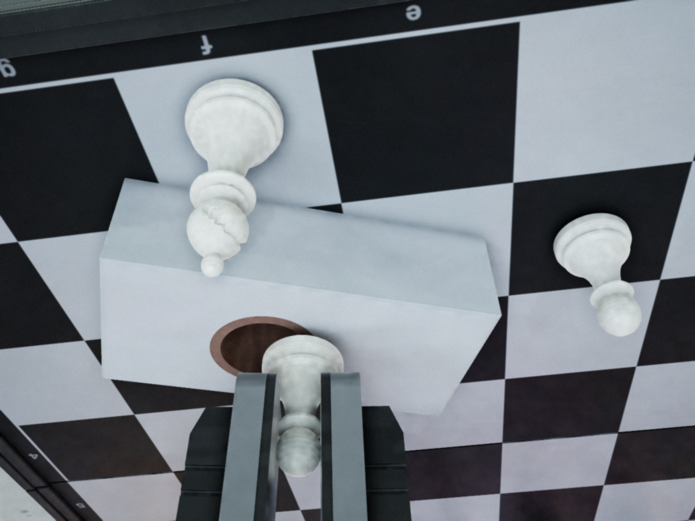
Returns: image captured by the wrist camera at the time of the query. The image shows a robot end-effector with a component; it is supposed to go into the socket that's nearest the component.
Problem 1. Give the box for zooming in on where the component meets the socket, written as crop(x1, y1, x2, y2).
crop(80, 191, 410, 521)
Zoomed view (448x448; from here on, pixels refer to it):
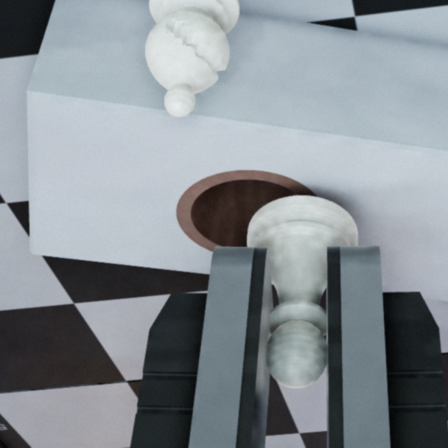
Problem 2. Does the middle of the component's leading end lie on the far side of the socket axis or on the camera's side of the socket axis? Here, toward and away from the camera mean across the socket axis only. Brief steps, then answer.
Leading end at (303, 230), socket at (251, 217)
Gap along the axis ≈ 3.6 mm
Pushed straight in, it lands at (303, 211)
Its miss has a component of 8.2 px towards the camera
Scale that way ≈ 4.01 px/mm
Offset = 8.2 / 4.01 = 2.0 mm
Answer: camera's side
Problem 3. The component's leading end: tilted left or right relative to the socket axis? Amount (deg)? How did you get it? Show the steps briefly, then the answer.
Leading end at (303, 230)
20 mm back along its center line: (297, 344)
If it were straight, that would be at (299, 353)
The difference has a component of 3.2 px left
At about 7.58 px/mm, that's 3.2 / 7.58 = 0.4 mm
Its tail end leans asin(0.4 / 20) = 1° that way, so its leading end points right
Answer: 1 deg right
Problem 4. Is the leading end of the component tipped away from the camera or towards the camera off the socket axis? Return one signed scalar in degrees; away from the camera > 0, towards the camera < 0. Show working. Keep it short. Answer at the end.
Leading end at (303, 230)
20 mm back along its center line: (297, 344)
If it were straight, that would be at (299, 353)
The difference has a component of 8.8 px towards the camera
At about 3.81 px/mm, that's 8.8 / 3.81 = 2.3 mm
Its tail end leans asin(2.3 / 20) = 7° that way, so its leading end points away from the camera
Answer: +7
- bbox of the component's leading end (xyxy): [248, 192, 357, 266]
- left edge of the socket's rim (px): (190, 214)
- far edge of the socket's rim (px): (250, 251)
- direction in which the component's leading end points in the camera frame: [-0.01, -0.63, 0.77]
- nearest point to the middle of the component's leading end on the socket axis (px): (249, 236)
